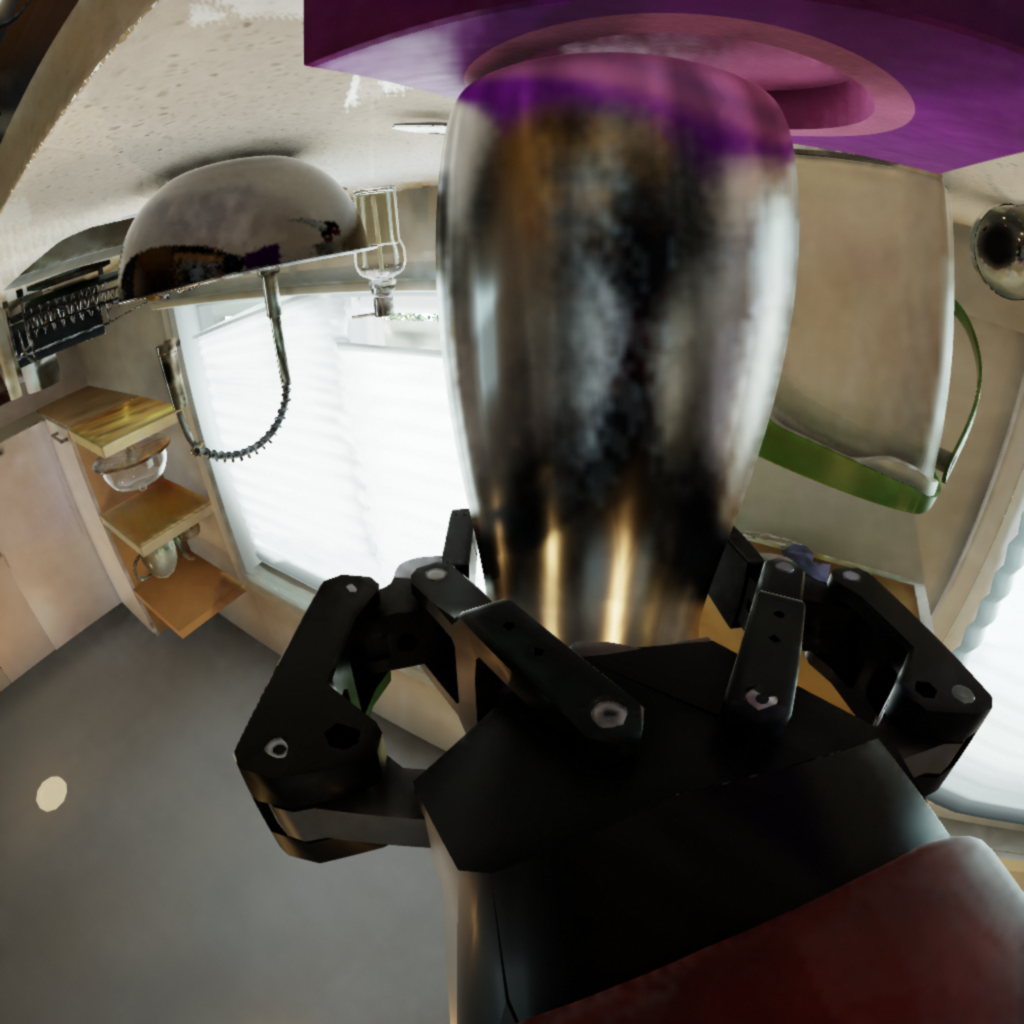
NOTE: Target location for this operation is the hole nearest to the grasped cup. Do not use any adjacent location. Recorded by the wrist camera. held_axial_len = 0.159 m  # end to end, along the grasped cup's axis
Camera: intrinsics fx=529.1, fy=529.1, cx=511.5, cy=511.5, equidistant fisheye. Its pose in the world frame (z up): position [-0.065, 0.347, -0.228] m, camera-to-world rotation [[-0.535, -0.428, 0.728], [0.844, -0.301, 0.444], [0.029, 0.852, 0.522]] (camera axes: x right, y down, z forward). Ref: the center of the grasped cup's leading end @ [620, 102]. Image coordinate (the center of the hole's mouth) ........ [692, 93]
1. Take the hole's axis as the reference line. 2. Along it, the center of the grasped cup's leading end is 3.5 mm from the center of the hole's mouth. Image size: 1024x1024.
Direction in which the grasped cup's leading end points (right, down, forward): [-0.03, -0.88, -0.48]
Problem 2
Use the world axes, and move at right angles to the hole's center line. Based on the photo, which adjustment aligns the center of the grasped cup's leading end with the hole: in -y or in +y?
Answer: +y
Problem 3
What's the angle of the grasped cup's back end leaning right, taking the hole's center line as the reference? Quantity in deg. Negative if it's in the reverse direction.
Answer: 0
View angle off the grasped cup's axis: 75°
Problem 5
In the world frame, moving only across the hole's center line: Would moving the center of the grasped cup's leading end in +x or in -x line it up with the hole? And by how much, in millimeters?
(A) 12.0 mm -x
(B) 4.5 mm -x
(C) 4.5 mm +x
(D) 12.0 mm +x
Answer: A
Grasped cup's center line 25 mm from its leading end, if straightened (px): [621, 199]
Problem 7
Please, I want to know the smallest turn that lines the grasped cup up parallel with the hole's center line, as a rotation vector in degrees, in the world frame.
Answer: [-2, 2, 0]
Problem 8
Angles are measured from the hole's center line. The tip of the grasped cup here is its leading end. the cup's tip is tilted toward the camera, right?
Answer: no
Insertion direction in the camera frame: [-0.03, -0.85, -0.52]
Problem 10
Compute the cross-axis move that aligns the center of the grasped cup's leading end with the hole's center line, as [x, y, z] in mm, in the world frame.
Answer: [-12.0, 11.9, 0.0]
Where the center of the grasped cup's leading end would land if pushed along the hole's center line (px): [620, 89]
